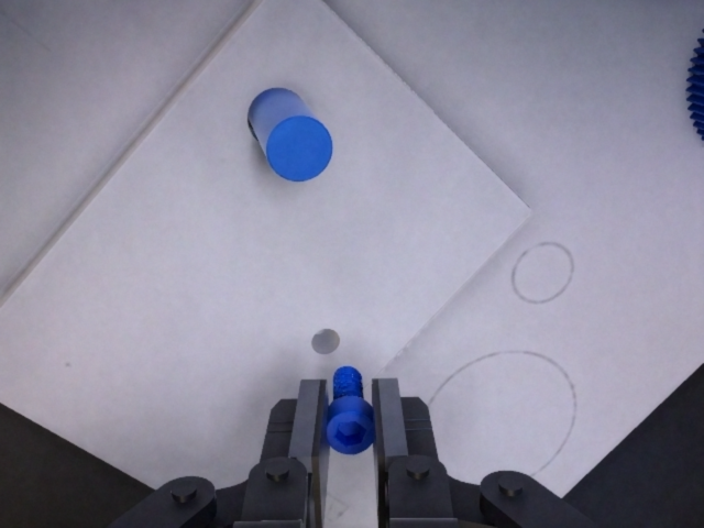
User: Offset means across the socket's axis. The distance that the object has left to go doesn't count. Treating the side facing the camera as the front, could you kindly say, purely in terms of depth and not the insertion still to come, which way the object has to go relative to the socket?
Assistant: Toward the back
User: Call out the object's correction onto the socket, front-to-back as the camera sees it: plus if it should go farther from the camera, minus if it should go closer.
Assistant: +2.0 mm
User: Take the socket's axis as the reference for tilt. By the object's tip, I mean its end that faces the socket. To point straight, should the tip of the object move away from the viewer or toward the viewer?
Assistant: toward
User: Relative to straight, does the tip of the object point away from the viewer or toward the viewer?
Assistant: away
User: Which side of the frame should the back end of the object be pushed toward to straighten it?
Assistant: Right
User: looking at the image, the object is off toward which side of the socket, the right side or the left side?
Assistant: the right side
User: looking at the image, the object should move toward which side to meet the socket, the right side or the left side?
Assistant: the left side
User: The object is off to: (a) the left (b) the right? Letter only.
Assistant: b
